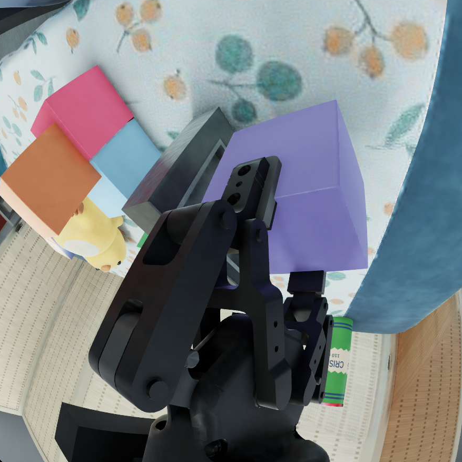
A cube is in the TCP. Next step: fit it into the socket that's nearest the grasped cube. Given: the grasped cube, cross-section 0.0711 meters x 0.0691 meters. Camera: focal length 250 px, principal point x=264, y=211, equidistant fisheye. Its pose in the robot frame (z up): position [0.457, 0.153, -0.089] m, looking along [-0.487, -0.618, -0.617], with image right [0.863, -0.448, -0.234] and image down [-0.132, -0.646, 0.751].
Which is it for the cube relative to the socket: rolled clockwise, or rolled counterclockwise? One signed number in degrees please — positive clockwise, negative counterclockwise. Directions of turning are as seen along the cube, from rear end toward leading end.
-4
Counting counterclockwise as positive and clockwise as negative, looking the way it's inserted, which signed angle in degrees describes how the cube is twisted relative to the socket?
4°
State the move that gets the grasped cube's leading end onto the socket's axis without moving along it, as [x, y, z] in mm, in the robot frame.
[0.0, -10.8, -13.2]
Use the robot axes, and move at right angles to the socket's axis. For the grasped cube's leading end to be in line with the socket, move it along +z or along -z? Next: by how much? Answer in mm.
13 mm -z
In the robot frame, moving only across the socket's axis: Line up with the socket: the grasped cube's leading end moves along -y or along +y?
-y
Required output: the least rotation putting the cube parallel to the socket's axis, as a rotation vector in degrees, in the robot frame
[0, -1, 0]
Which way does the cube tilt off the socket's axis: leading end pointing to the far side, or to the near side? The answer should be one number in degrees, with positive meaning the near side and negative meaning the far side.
0
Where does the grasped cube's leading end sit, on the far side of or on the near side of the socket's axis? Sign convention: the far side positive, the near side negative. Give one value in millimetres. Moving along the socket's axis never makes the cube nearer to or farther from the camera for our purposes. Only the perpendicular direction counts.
-17
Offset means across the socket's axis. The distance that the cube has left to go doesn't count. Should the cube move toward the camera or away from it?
away
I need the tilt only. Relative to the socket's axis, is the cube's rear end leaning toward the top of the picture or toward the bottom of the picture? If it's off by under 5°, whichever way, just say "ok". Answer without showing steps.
ok
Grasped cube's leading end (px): x=247, y=204
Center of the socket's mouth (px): x=229, y=206
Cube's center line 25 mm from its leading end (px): x=281, y=197
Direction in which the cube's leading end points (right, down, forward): [-0.86, 0.14, 0.48]
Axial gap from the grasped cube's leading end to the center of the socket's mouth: 28 mm
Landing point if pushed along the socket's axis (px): x=216, y=209
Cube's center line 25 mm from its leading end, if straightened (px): x=281, y=198
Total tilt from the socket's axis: 1°
